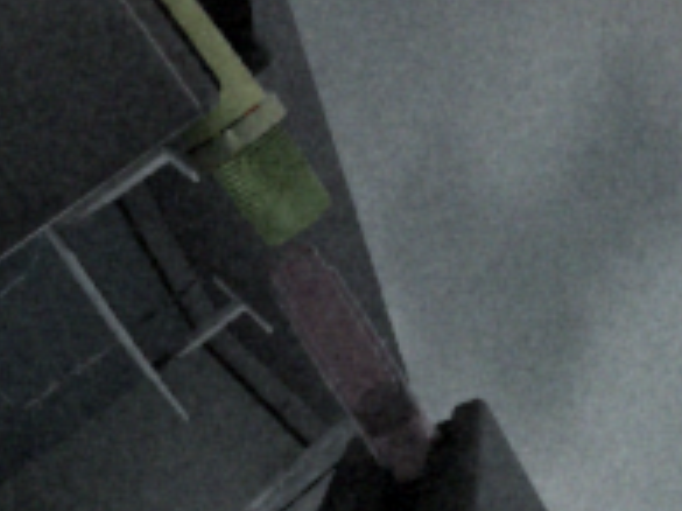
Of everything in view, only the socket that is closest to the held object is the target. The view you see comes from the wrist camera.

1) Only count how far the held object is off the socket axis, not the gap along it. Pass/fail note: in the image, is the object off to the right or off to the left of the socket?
Off to the left
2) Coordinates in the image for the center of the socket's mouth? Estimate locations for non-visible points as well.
(300, 222)
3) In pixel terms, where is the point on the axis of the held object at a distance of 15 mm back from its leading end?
(357, 367)
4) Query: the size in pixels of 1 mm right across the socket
9.5
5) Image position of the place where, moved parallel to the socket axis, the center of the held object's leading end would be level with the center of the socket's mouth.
(275, 239)
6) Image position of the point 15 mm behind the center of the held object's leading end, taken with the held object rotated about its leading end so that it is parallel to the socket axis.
(368, 362)
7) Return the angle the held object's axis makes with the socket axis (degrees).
6°
